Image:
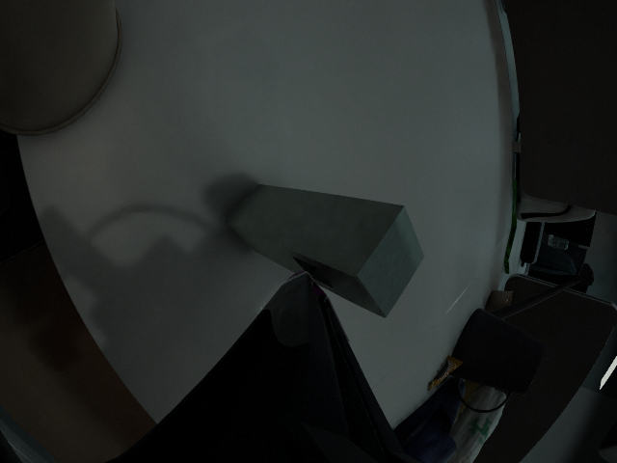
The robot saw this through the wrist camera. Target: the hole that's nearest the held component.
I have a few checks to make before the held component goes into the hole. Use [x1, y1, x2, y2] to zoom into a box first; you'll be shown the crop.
[270, 230, 370, 330]
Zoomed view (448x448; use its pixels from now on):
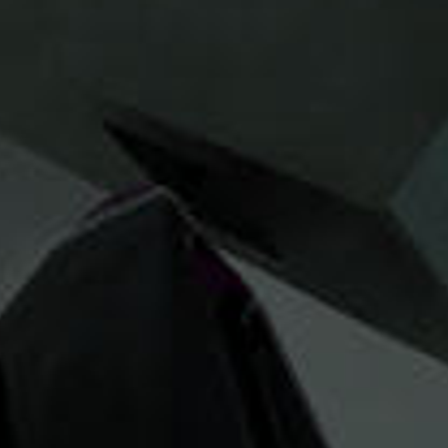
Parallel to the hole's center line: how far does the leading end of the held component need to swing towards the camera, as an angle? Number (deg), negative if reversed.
-11
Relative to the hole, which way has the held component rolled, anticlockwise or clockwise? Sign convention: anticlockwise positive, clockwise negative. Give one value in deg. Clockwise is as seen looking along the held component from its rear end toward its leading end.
+20
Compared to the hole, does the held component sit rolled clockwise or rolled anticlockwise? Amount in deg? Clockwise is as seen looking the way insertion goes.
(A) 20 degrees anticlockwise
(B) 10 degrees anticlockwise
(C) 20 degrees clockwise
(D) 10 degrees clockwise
A
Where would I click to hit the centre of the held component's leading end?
[203, 236]
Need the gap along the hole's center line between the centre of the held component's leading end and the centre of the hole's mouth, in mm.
2.4 mm
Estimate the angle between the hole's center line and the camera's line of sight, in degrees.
78 degrees
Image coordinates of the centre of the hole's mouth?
[190, 190]
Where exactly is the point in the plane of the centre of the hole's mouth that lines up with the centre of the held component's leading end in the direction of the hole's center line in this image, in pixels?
[221, 213]
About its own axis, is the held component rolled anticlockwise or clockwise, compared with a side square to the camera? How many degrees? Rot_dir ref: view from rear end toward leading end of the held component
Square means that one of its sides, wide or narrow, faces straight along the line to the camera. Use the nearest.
clockwise, 24 degrees
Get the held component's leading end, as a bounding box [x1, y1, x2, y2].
[139, 167, 271, 310]
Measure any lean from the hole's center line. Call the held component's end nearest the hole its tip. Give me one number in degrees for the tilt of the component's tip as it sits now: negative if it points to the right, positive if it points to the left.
-9°
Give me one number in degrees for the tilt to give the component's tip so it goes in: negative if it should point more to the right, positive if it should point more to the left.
+9°
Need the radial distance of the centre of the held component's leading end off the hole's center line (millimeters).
3.1 mm
